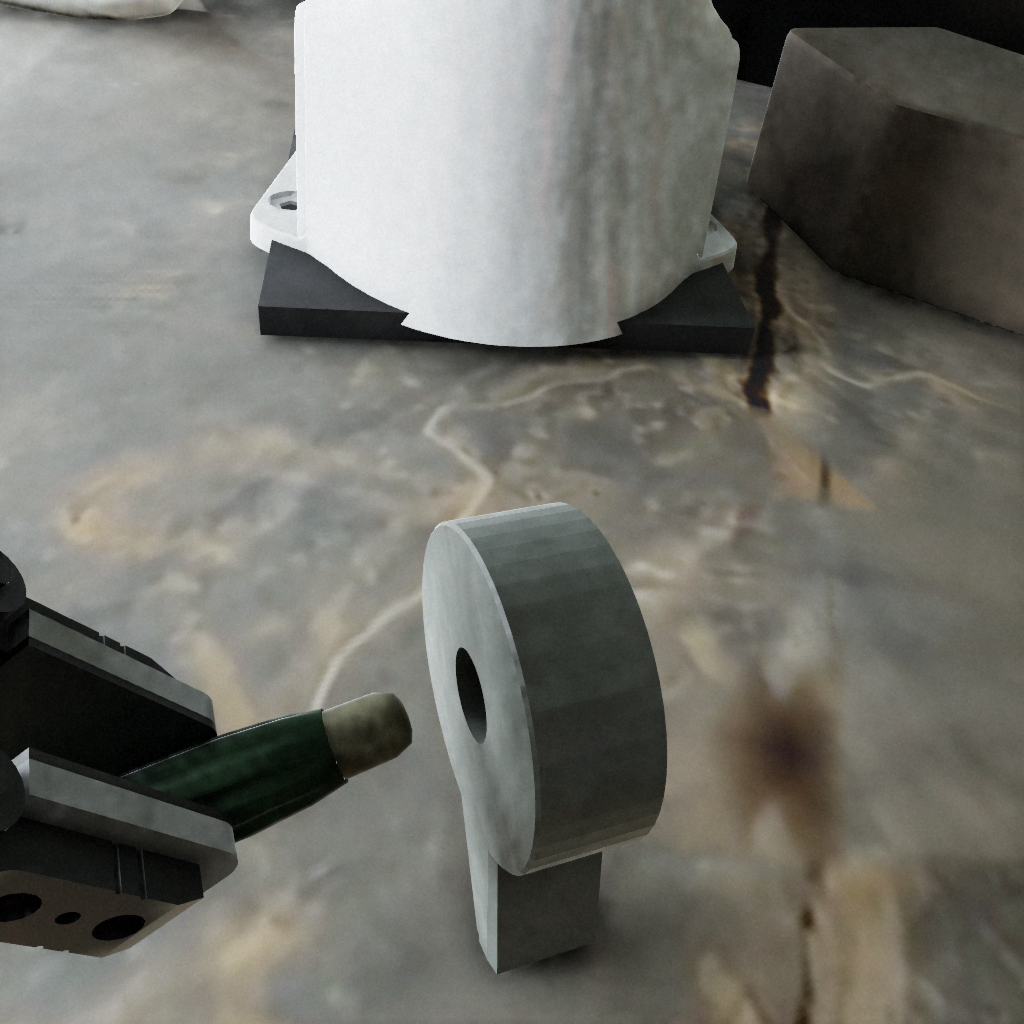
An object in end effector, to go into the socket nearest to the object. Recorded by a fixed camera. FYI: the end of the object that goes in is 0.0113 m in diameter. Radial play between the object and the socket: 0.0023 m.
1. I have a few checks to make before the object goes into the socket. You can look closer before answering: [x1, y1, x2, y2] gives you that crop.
[160, 500, 580, 920]
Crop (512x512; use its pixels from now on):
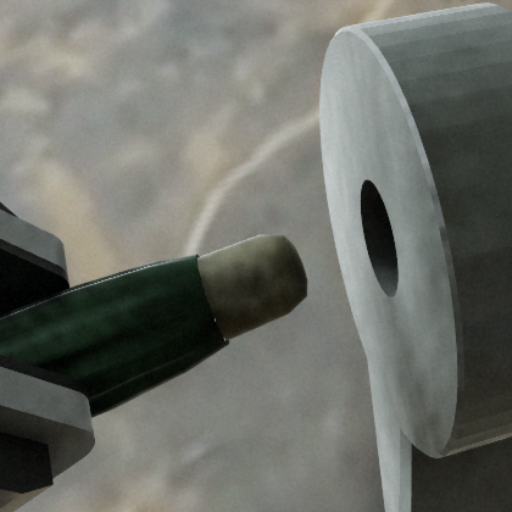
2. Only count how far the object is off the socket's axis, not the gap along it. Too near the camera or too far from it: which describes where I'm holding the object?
Too far from it.
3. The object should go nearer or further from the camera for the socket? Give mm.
Nearer, 1.7 mm.
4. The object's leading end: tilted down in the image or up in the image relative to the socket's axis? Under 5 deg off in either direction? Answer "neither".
up
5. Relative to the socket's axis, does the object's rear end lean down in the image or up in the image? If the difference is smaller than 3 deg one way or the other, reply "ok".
down
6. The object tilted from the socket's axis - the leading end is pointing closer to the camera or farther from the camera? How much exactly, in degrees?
closer, 12 deg
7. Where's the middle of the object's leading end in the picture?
(302, 262)
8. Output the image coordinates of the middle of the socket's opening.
(378, 238)
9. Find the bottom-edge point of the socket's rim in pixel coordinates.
(391, 297)
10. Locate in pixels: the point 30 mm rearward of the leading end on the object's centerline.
(83, 351)
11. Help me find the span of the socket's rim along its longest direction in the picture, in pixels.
120 px
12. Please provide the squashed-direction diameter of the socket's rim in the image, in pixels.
29 px
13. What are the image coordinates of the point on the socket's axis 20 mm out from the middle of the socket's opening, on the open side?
(231, 272)
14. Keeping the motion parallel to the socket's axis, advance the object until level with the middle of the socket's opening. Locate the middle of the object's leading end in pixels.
(377, 245)
